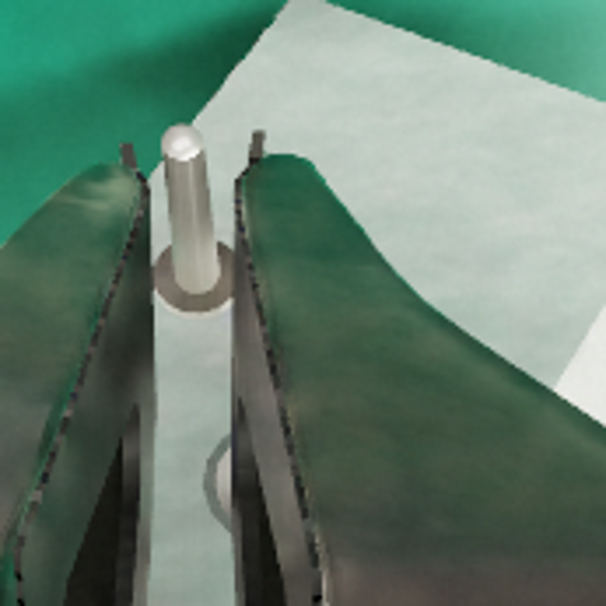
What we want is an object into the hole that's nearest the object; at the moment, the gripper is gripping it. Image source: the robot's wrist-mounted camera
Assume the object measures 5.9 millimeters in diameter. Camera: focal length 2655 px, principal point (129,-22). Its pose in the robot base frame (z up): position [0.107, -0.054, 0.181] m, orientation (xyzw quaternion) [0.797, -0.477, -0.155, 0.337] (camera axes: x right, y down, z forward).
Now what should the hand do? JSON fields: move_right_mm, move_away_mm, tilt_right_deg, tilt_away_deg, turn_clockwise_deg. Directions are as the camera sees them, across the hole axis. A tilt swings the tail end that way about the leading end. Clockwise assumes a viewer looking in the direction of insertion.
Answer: {"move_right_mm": 4.9, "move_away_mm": 0.1, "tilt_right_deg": 0, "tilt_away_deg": 10, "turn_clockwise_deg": 0}
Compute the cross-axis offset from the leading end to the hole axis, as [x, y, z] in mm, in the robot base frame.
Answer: [2.8, -4.1, 0.1]
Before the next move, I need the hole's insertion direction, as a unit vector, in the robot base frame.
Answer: [-0.82, -0.57, 0.00]
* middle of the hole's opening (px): (285,480)
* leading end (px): (198,290)
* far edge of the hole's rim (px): (279,423)
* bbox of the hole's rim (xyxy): [216, 423, 354, 538]
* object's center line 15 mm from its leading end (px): (186,173)
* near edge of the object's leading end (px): (201,329)
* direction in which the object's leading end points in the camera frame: [0.07, 0.59, 0.81]
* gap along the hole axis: 22 mm
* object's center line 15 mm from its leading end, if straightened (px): (184,140)
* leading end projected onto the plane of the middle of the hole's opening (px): (217,486)
